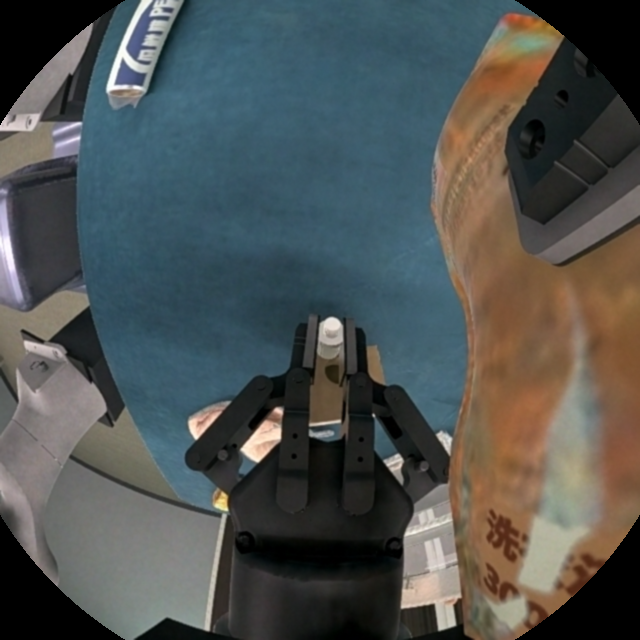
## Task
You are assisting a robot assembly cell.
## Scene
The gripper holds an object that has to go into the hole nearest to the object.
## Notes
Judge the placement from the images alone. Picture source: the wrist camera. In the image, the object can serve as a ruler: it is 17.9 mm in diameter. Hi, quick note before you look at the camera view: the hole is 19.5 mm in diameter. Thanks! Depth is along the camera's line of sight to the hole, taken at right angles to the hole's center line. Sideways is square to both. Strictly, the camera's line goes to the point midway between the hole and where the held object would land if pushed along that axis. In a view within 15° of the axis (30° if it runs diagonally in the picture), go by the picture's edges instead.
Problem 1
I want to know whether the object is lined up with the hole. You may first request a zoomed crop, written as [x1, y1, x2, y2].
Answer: [260, 300, 360, 400]
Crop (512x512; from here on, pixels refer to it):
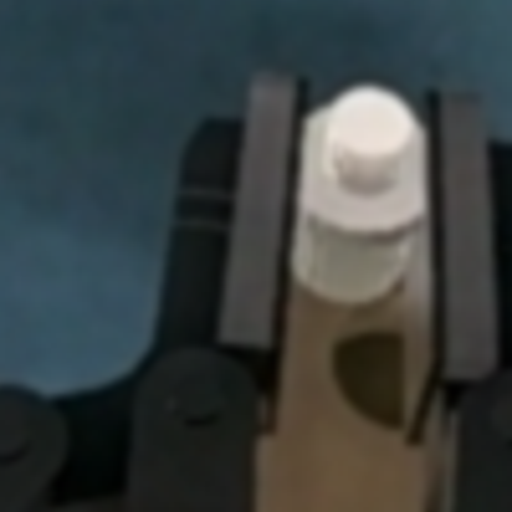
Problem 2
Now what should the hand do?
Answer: Swing the object's back end 8° right and 7° closer to the camera, pivoting on its leading end. Shift the object 13.0 mm right and 2.8 mm closer to the camera. Then guide it straight in.
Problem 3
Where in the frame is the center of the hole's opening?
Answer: (402, 360)
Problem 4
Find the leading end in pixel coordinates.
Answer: (347, 254)
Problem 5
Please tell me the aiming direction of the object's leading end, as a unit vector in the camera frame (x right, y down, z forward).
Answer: [-0.07, 0.61, 0.79]
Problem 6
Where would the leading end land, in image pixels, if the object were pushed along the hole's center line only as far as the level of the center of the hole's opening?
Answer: (328, 298)
